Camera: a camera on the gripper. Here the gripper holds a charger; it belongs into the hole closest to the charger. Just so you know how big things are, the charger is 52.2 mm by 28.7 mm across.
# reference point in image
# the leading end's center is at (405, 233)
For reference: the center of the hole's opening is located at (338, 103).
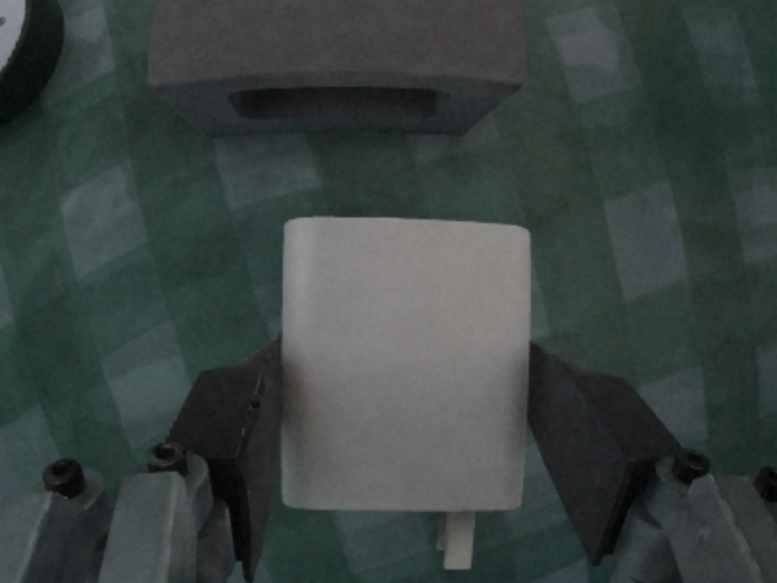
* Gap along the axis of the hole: 34.8 mm
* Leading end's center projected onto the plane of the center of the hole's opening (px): (404, 85)
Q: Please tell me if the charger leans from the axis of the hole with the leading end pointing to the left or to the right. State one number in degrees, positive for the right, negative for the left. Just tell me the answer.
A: 1
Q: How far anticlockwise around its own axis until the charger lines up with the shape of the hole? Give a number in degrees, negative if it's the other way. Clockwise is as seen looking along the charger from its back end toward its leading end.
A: -2
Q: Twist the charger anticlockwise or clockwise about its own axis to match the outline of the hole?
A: Clockwise
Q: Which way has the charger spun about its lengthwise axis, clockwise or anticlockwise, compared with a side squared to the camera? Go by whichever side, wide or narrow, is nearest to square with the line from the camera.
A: Clockwise
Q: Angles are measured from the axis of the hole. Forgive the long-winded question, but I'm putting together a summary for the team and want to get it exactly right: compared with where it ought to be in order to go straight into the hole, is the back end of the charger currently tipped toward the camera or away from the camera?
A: Toward
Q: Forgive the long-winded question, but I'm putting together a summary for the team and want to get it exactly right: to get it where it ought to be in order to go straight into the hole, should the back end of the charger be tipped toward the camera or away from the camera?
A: Away
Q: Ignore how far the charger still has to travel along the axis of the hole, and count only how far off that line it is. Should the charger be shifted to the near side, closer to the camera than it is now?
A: No
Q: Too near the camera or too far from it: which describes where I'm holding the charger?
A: Too near the camera.
